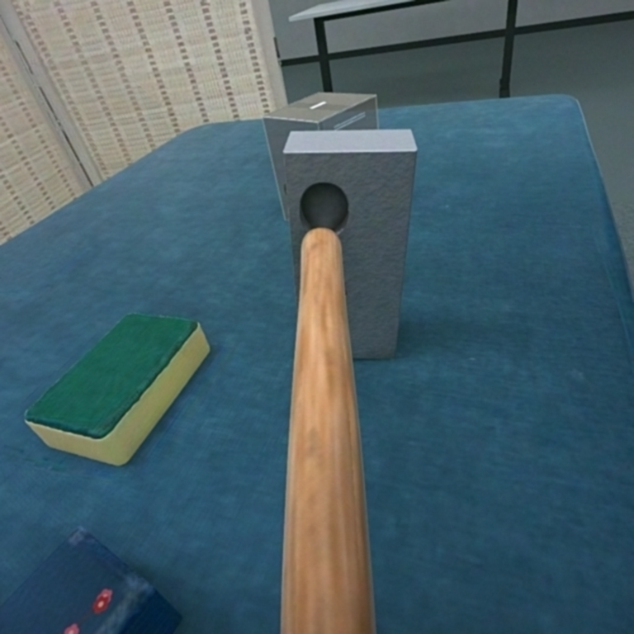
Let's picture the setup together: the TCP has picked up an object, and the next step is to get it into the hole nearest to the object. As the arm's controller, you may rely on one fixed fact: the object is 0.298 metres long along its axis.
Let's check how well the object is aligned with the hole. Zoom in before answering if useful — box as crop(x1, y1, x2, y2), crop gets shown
crop(190, 150, 450, 410)
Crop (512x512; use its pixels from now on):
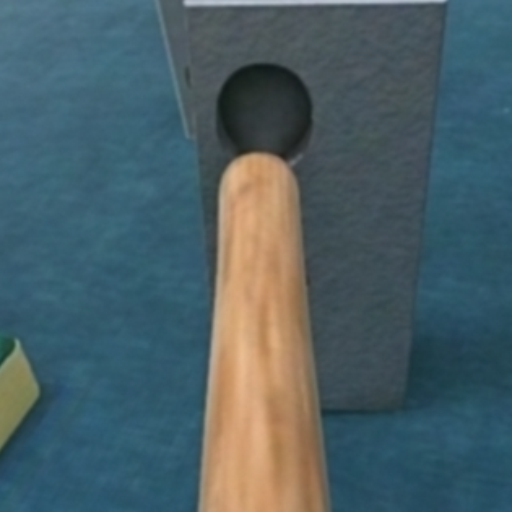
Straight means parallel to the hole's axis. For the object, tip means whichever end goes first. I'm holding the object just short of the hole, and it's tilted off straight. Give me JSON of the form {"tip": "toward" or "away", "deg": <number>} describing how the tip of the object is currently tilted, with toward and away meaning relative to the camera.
{"tip": "away", "deg": 6}
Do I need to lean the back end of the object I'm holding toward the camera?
No.
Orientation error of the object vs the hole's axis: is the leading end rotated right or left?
Left
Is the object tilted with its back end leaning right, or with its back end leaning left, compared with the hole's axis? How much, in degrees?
Right, 3 degrees
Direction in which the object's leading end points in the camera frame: [0.00, -0.56, 0.83]
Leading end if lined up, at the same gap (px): (259, 160)
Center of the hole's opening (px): (264, 120)
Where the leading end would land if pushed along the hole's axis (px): (263, 157)
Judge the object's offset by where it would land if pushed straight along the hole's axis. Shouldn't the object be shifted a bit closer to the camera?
Yes
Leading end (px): (258, 197)
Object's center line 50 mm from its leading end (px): (260, 299)
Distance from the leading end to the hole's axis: 11.0 mm
